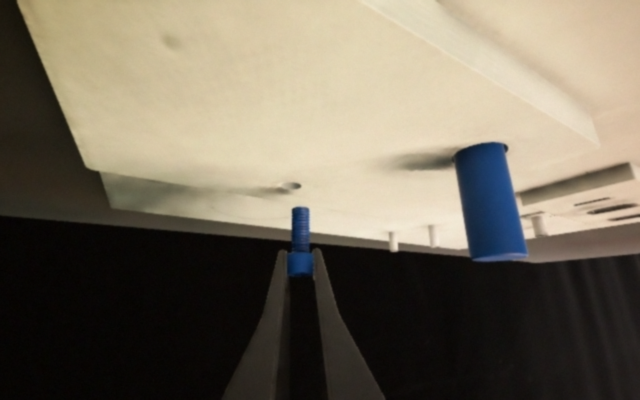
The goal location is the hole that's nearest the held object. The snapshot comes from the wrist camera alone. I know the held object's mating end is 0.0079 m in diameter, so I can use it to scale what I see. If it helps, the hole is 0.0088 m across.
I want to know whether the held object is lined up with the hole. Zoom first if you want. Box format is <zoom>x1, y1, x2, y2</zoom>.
<zoom>230, 150, 370, 290</zoom>
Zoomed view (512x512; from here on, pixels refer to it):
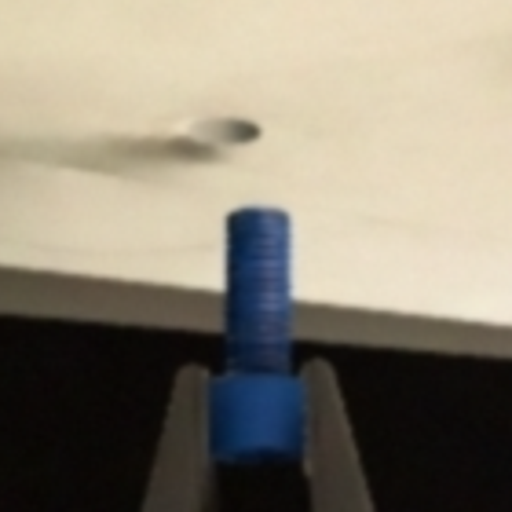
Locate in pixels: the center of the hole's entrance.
(223, 132)
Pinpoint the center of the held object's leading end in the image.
(258, 218)
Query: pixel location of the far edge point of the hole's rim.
(223, 145)
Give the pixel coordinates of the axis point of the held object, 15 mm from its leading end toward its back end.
(257, 341)
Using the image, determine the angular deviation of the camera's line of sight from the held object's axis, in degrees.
70
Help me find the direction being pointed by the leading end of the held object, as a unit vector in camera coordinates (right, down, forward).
[-0.02, -0.93, 0.36]
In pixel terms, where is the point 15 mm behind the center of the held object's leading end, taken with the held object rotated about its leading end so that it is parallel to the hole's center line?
(256, 342)
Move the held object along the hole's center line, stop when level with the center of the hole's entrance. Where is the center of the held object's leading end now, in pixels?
(260, 139)
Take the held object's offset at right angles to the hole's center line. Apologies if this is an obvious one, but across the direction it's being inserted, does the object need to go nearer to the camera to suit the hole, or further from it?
nearer
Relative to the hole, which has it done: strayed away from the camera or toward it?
away
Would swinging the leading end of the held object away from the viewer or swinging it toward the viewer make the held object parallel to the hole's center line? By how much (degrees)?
3° toward
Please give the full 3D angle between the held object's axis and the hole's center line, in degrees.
3
